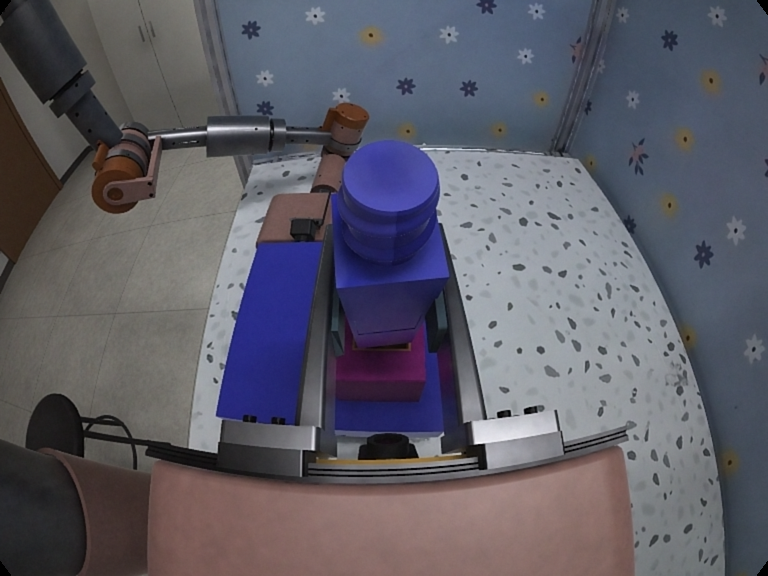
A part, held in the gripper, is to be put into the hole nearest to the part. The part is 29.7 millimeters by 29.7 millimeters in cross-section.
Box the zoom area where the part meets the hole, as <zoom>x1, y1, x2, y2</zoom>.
<zoom>200, 120, 480, 400</zoom>
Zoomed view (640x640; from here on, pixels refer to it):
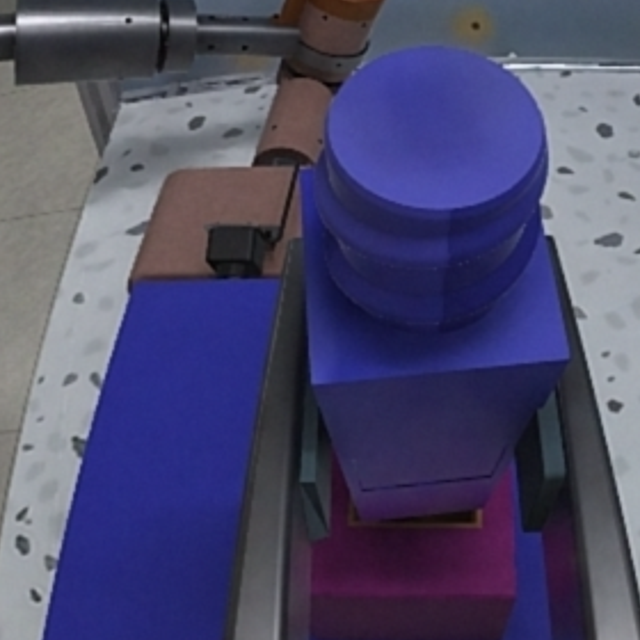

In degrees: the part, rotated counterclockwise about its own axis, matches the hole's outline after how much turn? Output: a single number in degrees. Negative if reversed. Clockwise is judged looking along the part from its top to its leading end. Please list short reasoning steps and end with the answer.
Across its leading end, its midline runs from (355, 462) to (475, 450)
Matched to the hole, that would run from (355, 454) to (475, 458)
So it's rolled about 8° counterclockwise
Final answer: -8

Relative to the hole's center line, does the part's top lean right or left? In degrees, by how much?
right, 2 deg

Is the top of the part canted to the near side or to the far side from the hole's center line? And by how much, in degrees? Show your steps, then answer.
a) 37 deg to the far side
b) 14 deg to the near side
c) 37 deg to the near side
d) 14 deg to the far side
If it were straight, the part would be seen about 28° from end-on
It's seen about 14° from end-on
Its top leans 28 - 14 = 14° to the near side, so its leading end points to the far side
Final answer: b

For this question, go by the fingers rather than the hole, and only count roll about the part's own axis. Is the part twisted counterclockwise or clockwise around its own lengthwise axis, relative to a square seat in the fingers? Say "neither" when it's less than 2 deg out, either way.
counterclockwise
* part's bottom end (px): (415, 456)
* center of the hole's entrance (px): (416, 467)
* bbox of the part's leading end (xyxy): [350, 393, 483, 522]
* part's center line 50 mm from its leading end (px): (419, 390)
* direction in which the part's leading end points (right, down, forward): [-0.02, 0.33, 0.94]
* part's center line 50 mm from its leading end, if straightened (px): (408, 333)
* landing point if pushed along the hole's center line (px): (416, 468)
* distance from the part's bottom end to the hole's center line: 0.2 mm
